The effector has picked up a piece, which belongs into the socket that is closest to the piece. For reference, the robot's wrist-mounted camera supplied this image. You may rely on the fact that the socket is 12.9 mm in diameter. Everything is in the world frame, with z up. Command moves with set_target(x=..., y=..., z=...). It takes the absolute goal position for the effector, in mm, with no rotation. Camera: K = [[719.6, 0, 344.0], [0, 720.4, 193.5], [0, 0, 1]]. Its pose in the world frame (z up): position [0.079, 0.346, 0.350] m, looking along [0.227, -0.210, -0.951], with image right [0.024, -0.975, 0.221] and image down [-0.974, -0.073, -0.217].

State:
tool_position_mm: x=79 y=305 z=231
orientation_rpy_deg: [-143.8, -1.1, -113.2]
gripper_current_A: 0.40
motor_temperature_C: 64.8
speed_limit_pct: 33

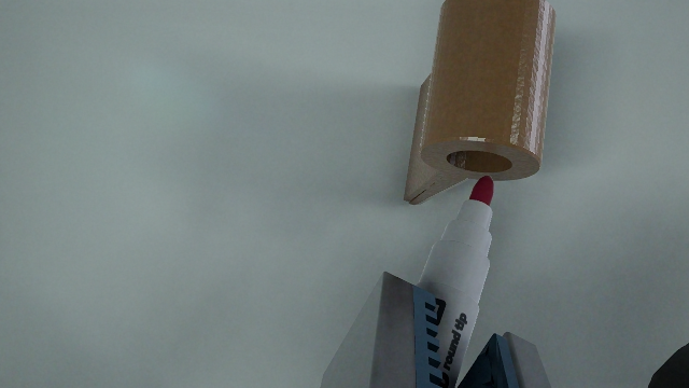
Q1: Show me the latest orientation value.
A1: [-143.8, -1.1, -113.2]
